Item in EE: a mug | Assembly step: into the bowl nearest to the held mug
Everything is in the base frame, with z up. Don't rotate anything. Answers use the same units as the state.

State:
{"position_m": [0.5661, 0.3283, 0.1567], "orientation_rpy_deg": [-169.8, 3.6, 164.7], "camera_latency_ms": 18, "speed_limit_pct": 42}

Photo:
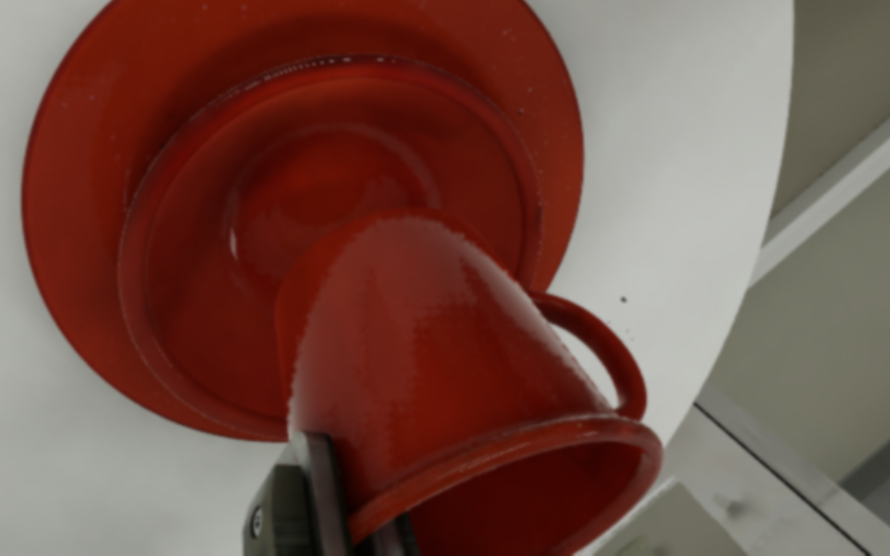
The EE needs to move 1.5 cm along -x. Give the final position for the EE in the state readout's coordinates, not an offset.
[0.5511, 0.3283, 0.1567]

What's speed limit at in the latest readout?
42%

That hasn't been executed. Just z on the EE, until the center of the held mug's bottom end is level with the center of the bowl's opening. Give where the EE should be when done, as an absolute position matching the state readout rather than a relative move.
[0.5661, 0.3283, 0.1395]
